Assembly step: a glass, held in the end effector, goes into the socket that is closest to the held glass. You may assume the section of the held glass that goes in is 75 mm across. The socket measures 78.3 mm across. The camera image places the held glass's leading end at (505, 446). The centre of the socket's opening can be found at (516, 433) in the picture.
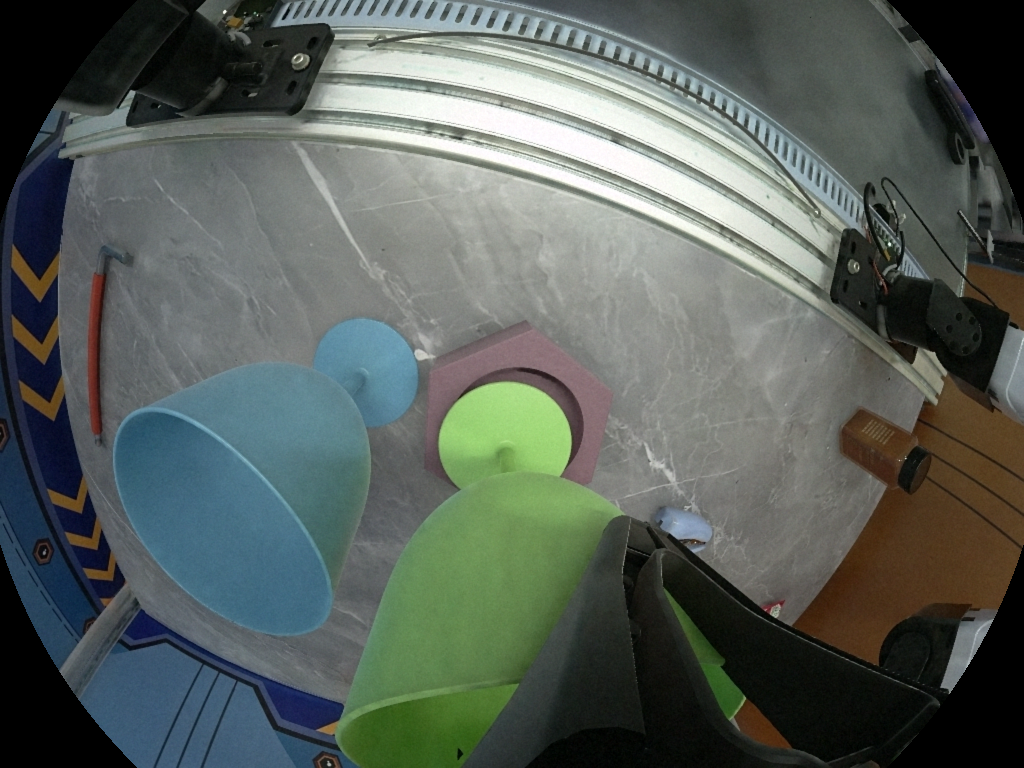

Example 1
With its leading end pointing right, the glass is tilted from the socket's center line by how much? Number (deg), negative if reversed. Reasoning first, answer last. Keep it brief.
Leading end at (505, 446)
50 mm back along its center line: (511, 491)
If it were straight, that would be at (510, 498)
The difference has a component of 1.6 px right
At about 2.28 px/mm, that's 1.6 / 2.28 = 0.7 mm
Its rear end leans asin(0.7 / 50) = 1° that way, so its leading end points left
Final answer: -1
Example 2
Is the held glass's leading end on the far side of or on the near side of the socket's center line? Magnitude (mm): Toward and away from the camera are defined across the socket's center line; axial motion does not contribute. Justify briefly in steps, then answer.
Leading end at (505, 446), socket at (516, 433)
Gap along the axis ≈ 5.9 mm
Pushed straight in, it lands at (504, 441)
Its miss has a component of 6.5 px to the far side
Scale that way ≈ 1.56 px/mm
Offset = 6.5 / 1.56 = 4.2 mm
Final answer: 4.2 mm to the far side
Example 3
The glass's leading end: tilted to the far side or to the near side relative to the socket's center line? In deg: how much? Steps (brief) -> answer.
If it were straight, the glass would be seen about 28° from end-on
It's seen about 24° from end-on
Its rear end leans 28 - 24 = 4° to the near side, so its leading end points to the far side
Final answer: 4 degrees to the far side
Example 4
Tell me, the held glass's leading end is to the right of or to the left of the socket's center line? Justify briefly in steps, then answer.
Leading end at (505, 446), socket at (516, 433)
Gap along the axis ≈ 5.9 mm
Pushed straight in, it lands at (504, 441)
Its miss has a component of 12.8 px left
Scale that way ≈ 1.75 px/mm
Offset = 12.8 / 1.75 = 7.3 mm
Final answer: Left
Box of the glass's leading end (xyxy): [438, 381, 570, 502]
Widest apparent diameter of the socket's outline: 136 px
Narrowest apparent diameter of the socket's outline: 122 px
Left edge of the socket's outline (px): (449, 441)
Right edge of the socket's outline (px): (583, 423)
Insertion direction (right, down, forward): [-0.06, -0.31, 0.95]
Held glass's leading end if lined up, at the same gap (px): (517, 438)
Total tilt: 4 degrees
